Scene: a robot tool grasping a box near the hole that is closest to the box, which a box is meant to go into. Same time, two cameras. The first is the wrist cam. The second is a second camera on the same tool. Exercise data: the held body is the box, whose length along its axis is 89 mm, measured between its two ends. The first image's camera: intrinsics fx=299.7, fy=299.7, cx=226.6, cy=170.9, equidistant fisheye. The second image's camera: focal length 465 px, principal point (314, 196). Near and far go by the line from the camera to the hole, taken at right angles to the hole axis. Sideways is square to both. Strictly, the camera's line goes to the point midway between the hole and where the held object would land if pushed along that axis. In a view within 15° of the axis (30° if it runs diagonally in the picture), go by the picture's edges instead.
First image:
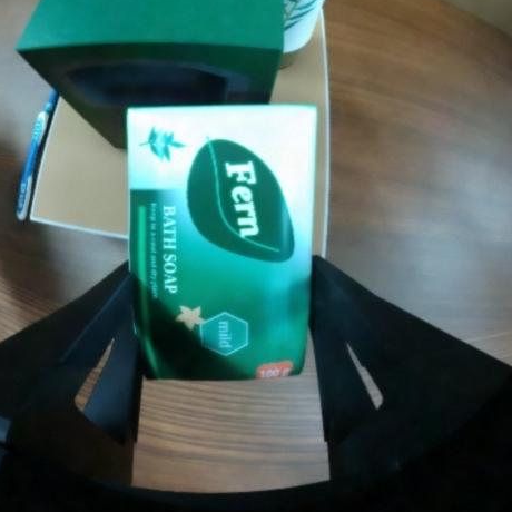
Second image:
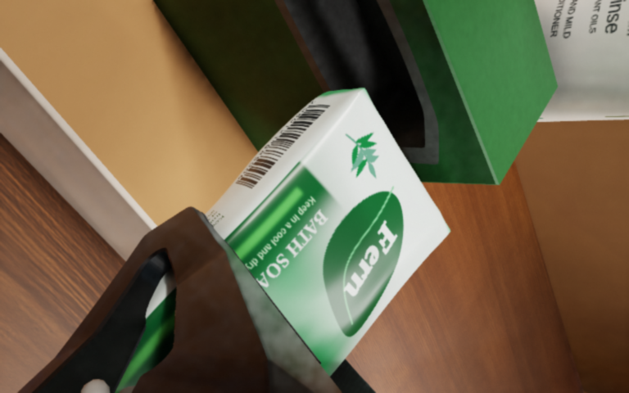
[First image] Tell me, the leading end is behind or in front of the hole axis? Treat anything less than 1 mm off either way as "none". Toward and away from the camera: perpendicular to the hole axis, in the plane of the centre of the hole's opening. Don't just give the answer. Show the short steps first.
The first image: leading end at (223, 109), hole at (147, 88)
The second image: leading end at (391, 160), hole at (357, 64)
Let g be the gap along the axis, d the offset away from the first image's camera, and s the offset to the right in the first image
s ≈ 25.6 mm
In the first image it looks 1.2 mm out along the axis: 0.88 g + 0.46 d - 0.06 s = 1.2
In the second image it looks 25.4 mm across the axis (right is positive): -0.59 d + 0.8 s = 25.4
Solving: g = 7.5 mm, d = -8.3 mm
Answer: in front
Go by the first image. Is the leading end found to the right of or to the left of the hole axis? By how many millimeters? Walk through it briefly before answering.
Leading end at (223, 109), hole at (147, 88)
Gap along the axis ≈ 7.3 mm
Pushed straight in, it lands at (225, 89)
Its miss has a component of 76.7 px to the right
Scale that way ≈ 2.99 px/mm
Offset = 76.7 / 2.99 = 25.7 mm
Answer: 25.7 mm right
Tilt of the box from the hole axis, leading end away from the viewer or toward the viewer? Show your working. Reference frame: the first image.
If it were straight, the box would be seen about 64° from end-on
It's seen about 76° from end-on
Its rear end leans 76 - 64 = 12° away from the viewer, so its leading end points toward the viewer
Answer: toward
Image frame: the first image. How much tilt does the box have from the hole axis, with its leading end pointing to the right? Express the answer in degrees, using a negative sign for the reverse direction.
-8
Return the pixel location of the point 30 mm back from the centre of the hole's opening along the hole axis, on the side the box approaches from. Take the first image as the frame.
(131, 173)
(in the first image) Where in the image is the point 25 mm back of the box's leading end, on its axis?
(224, 188)
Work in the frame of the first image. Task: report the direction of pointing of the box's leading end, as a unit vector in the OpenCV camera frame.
[-0.01, -1.00, 0.03]
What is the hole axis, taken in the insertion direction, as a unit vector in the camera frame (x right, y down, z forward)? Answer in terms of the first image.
[0.09, -0.96, 0.25]
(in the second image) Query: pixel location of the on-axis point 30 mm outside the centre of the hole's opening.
(290, 134)
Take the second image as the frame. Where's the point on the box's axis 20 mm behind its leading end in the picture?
(346, 211)
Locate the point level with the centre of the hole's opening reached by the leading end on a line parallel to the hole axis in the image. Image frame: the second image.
(404, 143)
